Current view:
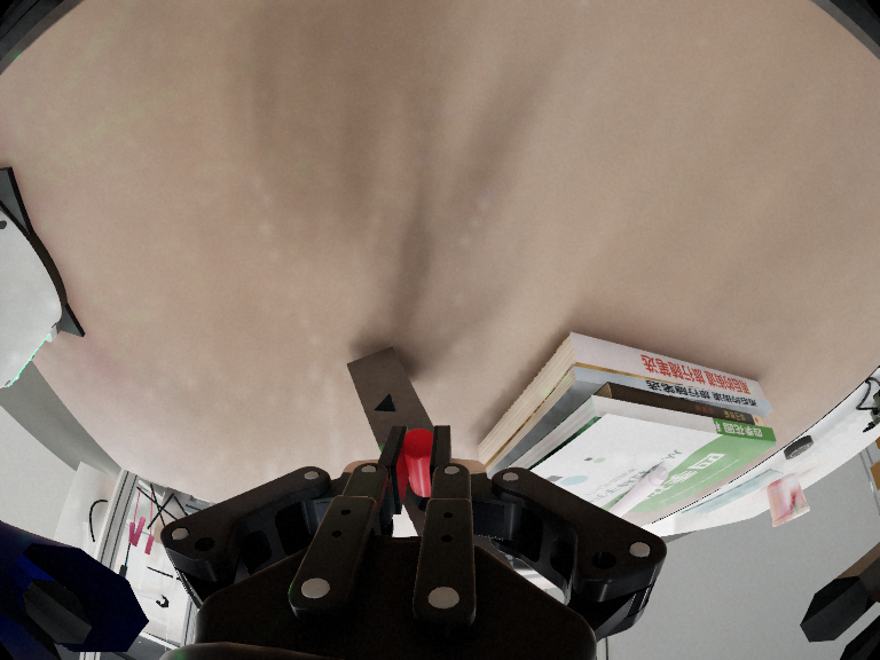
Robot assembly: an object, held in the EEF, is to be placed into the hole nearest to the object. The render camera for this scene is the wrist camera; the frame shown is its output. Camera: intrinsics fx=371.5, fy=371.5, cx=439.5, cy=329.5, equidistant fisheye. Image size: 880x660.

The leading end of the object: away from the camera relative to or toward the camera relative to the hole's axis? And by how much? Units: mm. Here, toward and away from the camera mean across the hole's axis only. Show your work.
Leading end at [426, 484], hole at [429, 495]
Gap along the axis ≈ 3.6 mm
Pushed straight in, it lands at [427, 487]
Its miss has a component of 9.2 px away from the camera
Scale that way ≈ 1.86 px/mm
Offset = 9.2 / 1.86 = 4.9 mm
Final answer: Away, 4.9 mm
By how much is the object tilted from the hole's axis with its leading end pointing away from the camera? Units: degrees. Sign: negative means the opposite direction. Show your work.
If it were straight, the object would be seen about 20° from end-on
It's seen about 26° from end-on
Its back end leans 26 - 20 = 6° away from the camera, so its leading end points toward the camera
Final answer: -6
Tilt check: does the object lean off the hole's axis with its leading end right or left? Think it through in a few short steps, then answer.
Leading end at [426, 484]
30 mm back along its center line: [421, 454]
If it were straight, that would be at [419, 461]
The difference has a component of 3.6 px right
At about 2.36 px/mm, that's 3.6 / 2.36 = 1.5 mm
Its back end leans asin(1.5 / 30) = 3° that way, so its leading end points left
Final answer: Left
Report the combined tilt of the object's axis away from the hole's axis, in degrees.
6°
